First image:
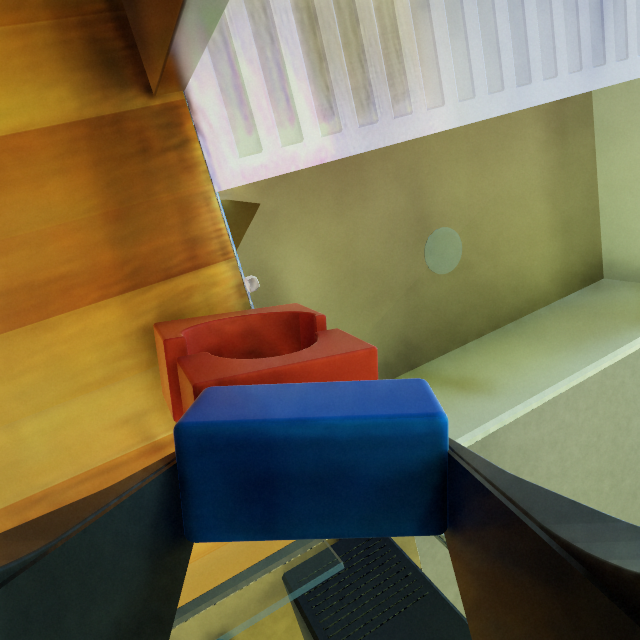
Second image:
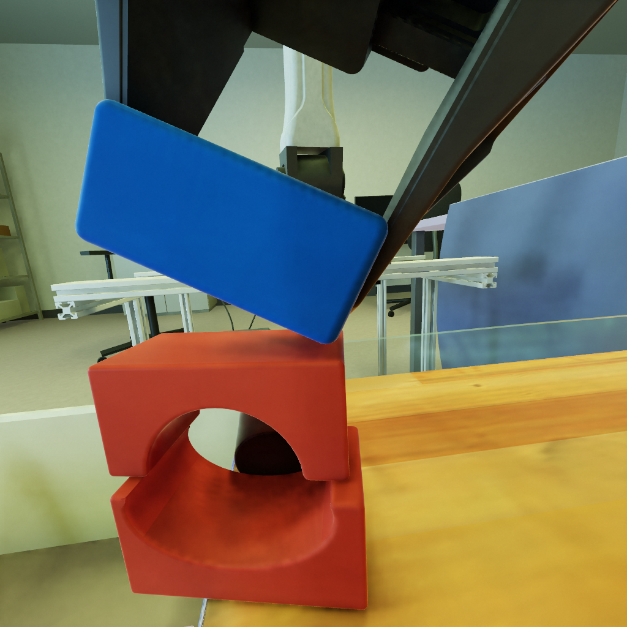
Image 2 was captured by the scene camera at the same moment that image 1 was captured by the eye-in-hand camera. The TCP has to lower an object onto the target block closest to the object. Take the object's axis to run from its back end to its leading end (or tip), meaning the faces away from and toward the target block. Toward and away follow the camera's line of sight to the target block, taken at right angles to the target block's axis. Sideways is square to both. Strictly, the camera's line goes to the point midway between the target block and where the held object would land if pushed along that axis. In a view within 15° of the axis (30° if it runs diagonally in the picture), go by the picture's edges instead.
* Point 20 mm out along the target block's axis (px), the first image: [324, 435]

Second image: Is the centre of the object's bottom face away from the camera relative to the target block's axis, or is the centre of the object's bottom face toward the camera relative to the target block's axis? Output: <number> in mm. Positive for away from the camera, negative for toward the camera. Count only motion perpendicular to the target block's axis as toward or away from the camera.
-0.5
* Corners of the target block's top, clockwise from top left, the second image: [82, 367], [159, 331], [343, 326], [345, 362]
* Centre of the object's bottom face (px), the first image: [317, 430]

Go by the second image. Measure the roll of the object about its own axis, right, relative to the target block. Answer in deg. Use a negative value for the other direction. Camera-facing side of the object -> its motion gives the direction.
-1
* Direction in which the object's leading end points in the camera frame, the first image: [0.02, -0.18, 0.98]
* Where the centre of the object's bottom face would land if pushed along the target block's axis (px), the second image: [234, 344]
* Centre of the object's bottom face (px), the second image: [227, 283]
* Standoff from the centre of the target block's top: 16.5 mm
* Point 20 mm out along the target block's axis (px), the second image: [223, 269]
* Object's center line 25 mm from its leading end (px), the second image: [258, 185]
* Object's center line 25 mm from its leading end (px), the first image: [314, 475]

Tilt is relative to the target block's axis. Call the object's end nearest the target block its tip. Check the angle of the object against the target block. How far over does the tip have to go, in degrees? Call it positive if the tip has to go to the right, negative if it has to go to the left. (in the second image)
+23°

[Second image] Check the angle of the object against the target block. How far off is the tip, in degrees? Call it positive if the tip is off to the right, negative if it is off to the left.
-23°

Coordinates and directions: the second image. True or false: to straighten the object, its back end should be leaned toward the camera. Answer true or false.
false

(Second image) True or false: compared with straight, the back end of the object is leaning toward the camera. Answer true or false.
true
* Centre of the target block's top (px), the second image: [232, 343]
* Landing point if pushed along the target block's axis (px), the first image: [294, 409]
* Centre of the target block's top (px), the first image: [297, 409]
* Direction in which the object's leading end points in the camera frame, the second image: [-0.38, 0.88, 0.29]

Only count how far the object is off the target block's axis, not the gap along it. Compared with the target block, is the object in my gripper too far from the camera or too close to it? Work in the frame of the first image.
It's too close to the camera.

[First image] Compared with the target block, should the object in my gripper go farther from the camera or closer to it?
It should go farther from the camera.
